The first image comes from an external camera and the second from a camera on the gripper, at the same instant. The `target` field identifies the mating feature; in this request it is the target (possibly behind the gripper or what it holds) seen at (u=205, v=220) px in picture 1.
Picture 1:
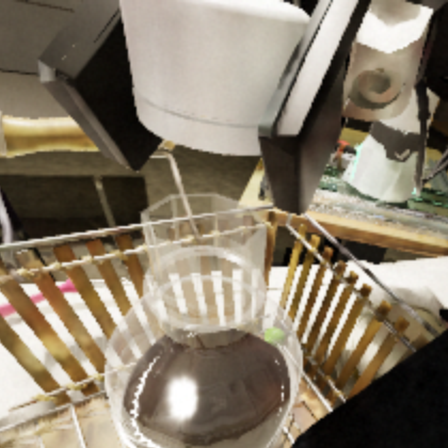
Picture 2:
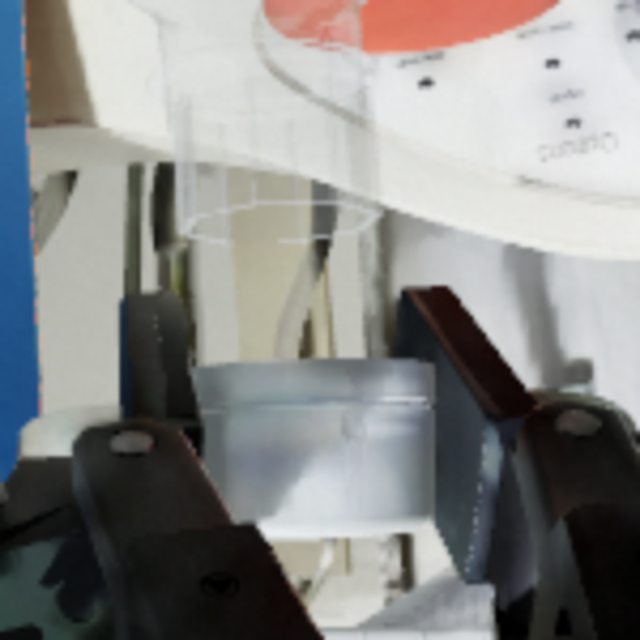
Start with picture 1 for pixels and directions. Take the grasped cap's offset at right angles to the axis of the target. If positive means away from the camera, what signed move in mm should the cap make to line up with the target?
-5 mm
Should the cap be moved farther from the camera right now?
No
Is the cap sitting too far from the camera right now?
Yes
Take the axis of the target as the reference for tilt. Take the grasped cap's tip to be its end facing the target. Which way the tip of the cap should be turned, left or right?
It should be turned to the left.
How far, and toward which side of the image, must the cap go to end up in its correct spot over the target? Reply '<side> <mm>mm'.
left 4mm
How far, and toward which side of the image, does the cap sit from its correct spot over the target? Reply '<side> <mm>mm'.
right 4mm
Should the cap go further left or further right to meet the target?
left
